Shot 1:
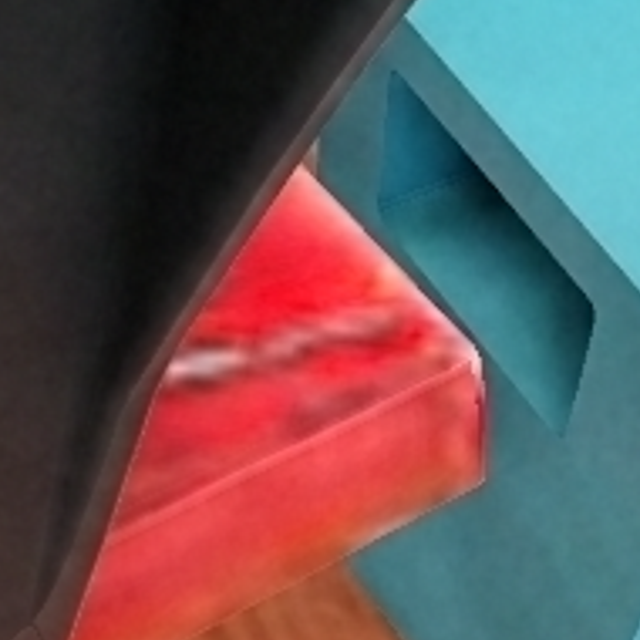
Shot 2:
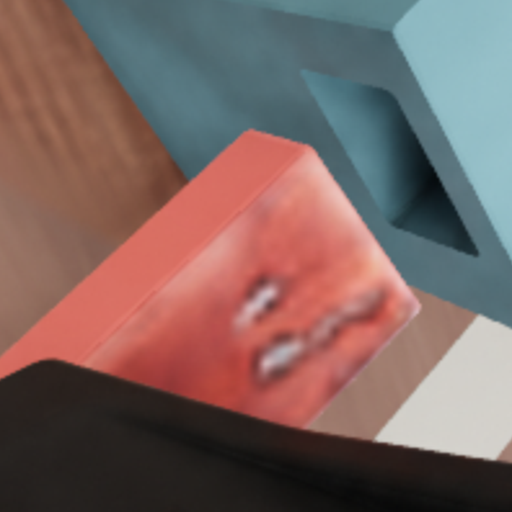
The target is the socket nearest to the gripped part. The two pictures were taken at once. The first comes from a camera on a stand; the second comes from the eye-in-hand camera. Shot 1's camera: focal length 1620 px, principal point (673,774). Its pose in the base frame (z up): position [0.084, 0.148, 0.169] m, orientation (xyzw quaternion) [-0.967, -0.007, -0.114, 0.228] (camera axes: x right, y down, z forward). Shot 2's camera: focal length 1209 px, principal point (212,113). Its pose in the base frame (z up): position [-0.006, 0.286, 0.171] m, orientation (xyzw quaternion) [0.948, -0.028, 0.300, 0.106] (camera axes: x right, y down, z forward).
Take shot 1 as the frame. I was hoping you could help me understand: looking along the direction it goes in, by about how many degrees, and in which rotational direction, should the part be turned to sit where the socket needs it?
8.3° clockwise

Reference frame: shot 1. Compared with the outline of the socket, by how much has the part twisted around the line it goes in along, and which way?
Anticlockwise, 8.3°.

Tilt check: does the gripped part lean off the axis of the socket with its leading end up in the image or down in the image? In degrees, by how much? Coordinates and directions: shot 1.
Up, 2.3°

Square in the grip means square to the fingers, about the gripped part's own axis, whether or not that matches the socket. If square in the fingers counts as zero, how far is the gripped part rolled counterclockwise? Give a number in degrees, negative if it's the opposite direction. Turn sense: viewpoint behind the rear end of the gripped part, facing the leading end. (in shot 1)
10.9

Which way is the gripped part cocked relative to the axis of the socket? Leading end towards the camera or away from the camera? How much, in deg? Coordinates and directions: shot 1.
Towards, 3.4°

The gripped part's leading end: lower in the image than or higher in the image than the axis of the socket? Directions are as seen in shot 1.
Lower

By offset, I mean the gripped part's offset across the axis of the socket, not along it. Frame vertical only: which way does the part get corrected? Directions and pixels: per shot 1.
Toward the top

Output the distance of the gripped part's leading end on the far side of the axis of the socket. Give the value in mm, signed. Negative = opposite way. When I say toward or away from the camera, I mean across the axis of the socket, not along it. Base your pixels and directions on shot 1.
1.0

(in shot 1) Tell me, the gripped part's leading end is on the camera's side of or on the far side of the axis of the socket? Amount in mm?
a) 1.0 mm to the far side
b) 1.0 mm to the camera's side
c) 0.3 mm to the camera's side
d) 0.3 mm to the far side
a
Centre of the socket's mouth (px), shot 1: (479,258)
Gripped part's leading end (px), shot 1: (394,317)
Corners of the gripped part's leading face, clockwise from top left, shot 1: (294,145), (489,349), (492,486), (315,291)
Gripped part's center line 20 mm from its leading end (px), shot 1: (177,419)
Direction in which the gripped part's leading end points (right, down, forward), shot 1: [0.78, -0.50, 0.37]
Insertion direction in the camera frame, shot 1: [0.77, -0.47, 0.44]
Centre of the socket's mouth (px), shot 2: (390,164)
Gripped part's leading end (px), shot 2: (338,215)
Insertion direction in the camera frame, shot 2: [0.67, -0.67, 0.33]
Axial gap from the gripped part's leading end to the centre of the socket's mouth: 8.9 mm
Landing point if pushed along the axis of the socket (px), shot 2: (383,166)
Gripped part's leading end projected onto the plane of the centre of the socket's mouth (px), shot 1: (482,281)

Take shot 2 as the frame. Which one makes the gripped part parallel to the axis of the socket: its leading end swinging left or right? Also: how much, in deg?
Left, 2.7°

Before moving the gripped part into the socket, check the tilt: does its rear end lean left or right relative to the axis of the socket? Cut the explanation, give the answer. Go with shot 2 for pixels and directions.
Left
